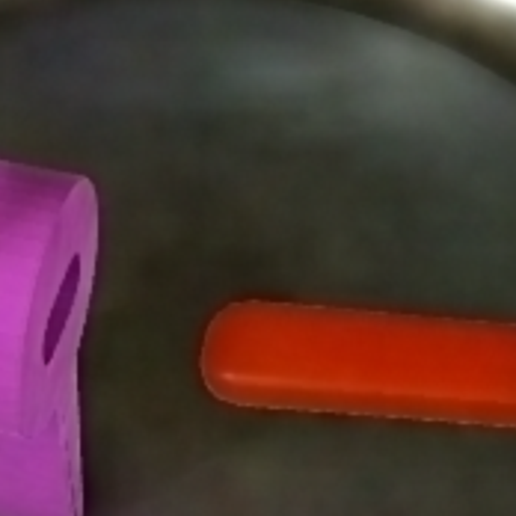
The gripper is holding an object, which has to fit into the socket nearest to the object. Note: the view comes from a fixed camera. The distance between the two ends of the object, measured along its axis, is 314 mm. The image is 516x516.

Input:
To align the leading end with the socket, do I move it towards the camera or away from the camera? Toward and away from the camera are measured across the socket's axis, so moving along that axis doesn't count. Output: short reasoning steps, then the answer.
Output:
Leading end at (205, 348), socket at (62, 308)
Gap along the axis ≈ 21.2 mm
Pushed straight in, it lands at (71, 319)
Its miss has a component of 11.2 px away from the camera
Scale that way ≈ 1.39 px/mm
Offset = 11.2 / 1.39 = 8.1 mm
Answer: Towards
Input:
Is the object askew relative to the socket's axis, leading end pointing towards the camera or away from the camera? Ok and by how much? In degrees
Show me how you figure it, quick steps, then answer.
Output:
If it were straight, the object would be seen about 86° from end-on
It's seen about 79° from end-on
Its rear end leans 86 - 79 = 7° towards the camera, so its leading end points away from the camera
Answer: Away, 7°
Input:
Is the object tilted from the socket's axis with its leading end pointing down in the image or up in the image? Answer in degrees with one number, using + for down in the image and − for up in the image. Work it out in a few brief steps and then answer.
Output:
Leading end at (205, 348)
30 mm back along its center line: (411, 366)
If it were straight, that would be at (406, 392)
The difference has a component of 26.3 px up in the image
At about 6.91 px/mm, that's 26.3 / 6.91 = 3.8 mm
Its rear end leans asin(3.8 / 30) = 7° that way, so its leading end points down in the image
Answer: 7
